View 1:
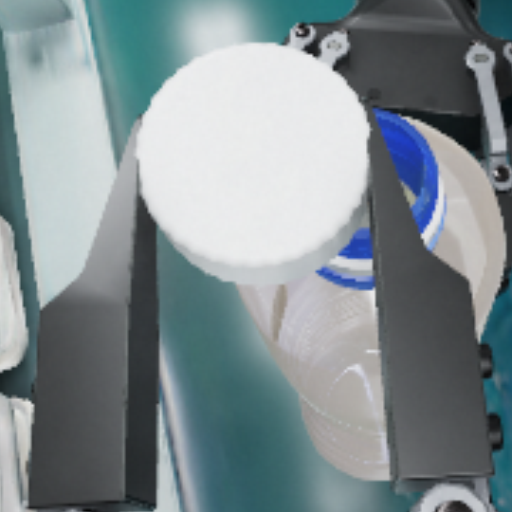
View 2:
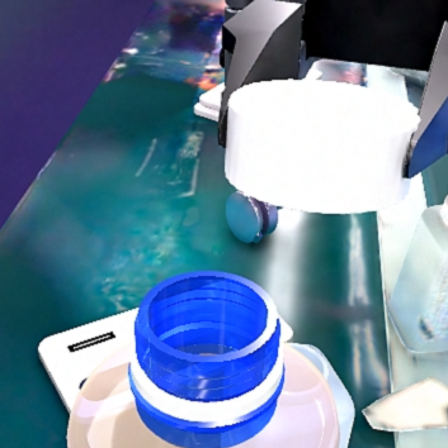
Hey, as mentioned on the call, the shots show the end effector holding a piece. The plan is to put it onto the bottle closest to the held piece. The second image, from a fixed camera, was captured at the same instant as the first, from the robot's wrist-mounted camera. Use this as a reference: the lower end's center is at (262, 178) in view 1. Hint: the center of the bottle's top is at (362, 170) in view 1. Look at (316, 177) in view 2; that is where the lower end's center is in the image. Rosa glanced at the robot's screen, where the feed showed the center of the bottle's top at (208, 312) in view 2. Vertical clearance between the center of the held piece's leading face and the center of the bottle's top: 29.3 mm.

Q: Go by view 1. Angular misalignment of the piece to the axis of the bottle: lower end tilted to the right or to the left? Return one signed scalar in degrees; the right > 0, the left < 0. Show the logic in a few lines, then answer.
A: Lower end at (262, 178)
10 mm back along its center line: (256, 159)
If it were straight, that would be at (253, 150)
The difference has a component of 1.8 px to the right
At about 6.34 px/mm, that's 1.8 / 6.34 = 0.3 mm
Its back end leans asin(0.3 / 10) = 2° that way, so its lower end points to the left
=> -2

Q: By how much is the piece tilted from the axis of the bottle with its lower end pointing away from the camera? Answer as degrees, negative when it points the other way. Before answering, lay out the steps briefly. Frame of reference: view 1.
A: If it were straight, the piece would be seen about 28° from end-on
It's seen about 18° from end-on
Its back end leans 28 - 18 = 10° nearer to the camera, so its lower end points further from the camera
=> 10

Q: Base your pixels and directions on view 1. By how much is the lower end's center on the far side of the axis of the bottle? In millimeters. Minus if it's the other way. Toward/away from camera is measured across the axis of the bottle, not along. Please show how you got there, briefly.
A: View 1: lower end at (262, 178), bottle at (362, 170)
View 2: lower end at (316, 177), bottle at (208, 312)
Let g be the gap along the axis, d the offset away from view 1's camera, and s the offset to the right in view 1
s ≈ -18.5 mm
In view 1 it looks -0.1 mm out along the axis: 0.45 g + 0.89 d + 0.1 s = -0.1
In view 2 it looks 27.6 mm out along the axis: 0.75 g - 0.64 d + 0.15 s = 27.6
Solving: g = 29.5 mm, d = -12.9 mm
=> -12.9
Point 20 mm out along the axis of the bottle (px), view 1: (358, 121)
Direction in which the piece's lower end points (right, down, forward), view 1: [0.00, 0.28, 0.96]
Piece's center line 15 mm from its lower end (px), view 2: (325, 102)
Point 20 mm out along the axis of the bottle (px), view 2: (210, 236)
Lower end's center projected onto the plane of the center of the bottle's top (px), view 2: (301, 290)
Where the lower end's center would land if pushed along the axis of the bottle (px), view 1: (282, 244)
